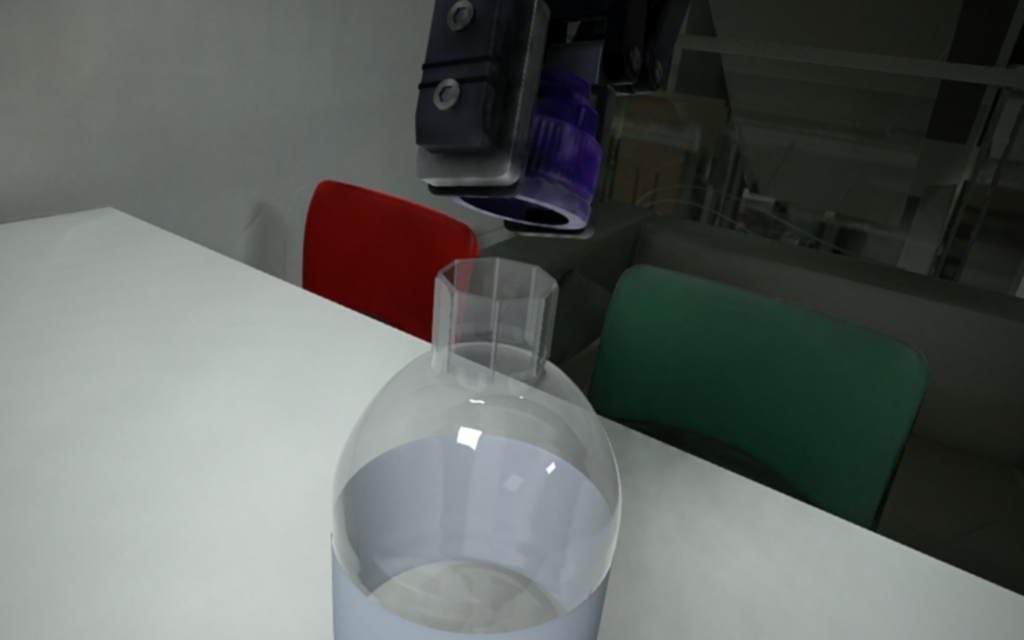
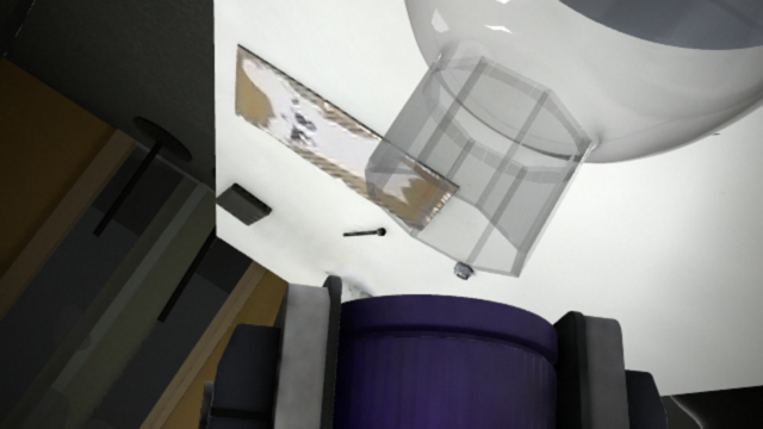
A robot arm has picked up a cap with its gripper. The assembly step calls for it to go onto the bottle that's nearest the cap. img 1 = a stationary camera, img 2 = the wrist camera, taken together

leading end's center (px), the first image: (513,209)
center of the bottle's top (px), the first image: (498,277)
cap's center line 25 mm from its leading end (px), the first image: (540,99)
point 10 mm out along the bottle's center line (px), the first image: (502,233)
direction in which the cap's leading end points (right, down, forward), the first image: [-0.23, 0.97, -0.03]
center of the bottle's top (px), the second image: (442,223)
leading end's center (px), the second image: (435,329)
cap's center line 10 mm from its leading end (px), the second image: (432,405)
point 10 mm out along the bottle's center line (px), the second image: (406,283)
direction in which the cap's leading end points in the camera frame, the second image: [0.06, -0.92, 0.38]
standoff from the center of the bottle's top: 13.7 mm
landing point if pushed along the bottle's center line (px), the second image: (484,246)
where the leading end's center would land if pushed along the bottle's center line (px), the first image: (508,268)
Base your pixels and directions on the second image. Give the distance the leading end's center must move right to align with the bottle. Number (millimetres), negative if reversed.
-6.5
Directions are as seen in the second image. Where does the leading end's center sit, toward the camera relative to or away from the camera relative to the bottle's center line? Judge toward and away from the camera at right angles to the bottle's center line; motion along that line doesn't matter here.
toward
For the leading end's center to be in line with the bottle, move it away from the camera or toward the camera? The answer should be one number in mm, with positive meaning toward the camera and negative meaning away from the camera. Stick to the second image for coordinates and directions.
-1.1
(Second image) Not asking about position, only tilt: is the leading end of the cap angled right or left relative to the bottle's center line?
left
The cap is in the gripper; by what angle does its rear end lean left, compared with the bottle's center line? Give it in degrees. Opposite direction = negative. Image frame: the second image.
-27
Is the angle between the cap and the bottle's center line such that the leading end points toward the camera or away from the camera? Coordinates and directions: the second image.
away
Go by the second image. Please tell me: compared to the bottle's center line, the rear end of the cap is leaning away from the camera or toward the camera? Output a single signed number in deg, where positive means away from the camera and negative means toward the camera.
-5
